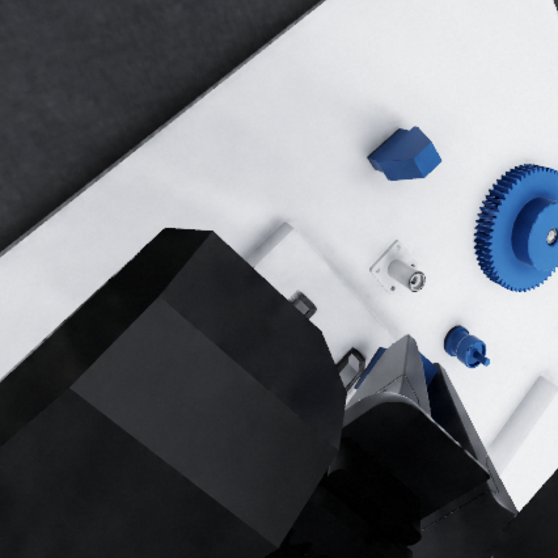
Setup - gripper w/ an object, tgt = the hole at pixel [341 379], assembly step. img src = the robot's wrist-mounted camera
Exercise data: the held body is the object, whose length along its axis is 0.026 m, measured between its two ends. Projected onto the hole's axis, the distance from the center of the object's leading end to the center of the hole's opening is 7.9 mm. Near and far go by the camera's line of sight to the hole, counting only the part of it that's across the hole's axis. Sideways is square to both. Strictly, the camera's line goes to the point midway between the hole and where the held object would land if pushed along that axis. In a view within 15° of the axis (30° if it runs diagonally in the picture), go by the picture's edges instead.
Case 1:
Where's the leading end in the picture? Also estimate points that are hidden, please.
(374, 373)

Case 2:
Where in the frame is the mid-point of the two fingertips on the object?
(411, 356)

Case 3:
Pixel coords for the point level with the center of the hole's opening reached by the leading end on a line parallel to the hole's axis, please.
(364, 362)

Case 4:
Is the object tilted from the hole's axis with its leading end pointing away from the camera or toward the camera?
away

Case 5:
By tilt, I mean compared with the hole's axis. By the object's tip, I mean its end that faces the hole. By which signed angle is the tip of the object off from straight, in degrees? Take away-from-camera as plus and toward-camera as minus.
+19°

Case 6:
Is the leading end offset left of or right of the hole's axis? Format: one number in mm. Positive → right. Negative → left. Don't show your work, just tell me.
10.1

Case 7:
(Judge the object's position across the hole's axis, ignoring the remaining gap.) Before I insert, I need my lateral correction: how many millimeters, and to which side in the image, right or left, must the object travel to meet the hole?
10.1 mm, left
